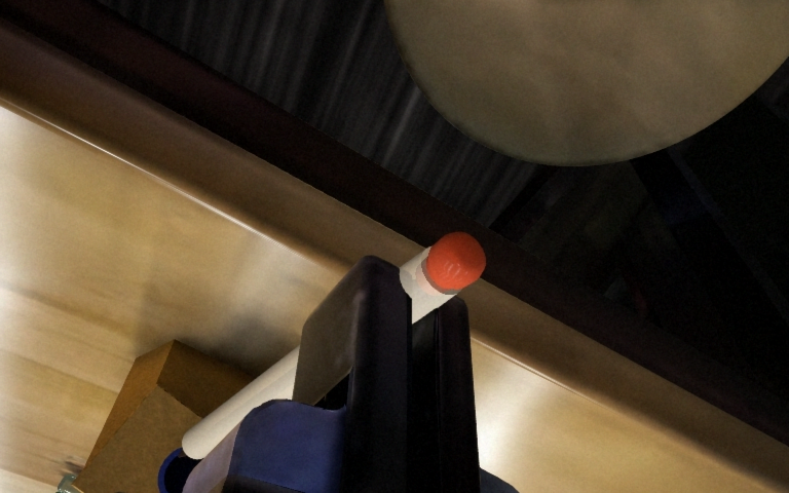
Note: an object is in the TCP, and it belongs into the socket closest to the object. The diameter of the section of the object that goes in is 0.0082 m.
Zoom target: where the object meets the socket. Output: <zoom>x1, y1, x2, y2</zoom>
<zoom>100, 333, 260, 493</zoom>
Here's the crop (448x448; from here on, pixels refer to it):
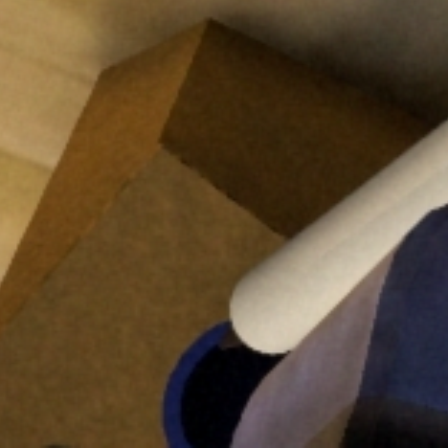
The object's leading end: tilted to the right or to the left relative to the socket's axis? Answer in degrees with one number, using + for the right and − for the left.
-12
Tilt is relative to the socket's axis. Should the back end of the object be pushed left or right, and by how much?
Left, 12°
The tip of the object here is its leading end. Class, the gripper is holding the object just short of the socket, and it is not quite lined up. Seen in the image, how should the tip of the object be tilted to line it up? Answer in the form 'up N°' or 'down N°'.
up 13°
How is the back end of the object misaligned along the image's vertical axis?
Tilted up
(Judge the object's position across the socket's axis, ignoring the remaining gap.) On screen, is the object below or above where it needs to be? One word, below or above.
above
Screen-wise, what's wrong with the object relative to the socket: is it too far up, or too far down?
It's too far up on the screen.
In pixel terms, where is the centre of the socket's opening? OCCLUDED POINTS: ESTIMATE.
(251, 402)
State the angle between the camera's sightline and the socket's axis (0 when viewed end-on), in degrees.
6
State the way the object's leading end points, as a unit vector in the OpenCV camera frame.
[-0.55, 0.45, 0.71]
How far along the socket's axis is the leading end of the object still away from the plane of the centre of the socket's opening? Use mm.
Can't tell exactly when looking along the axis: probably 0 to 17 mm. A look from the side would help.
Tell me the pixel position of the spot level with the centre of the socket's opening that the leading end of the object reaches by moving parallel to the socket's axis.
(219, 344)
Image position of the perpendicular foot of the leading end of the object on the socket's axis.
(254, 404)
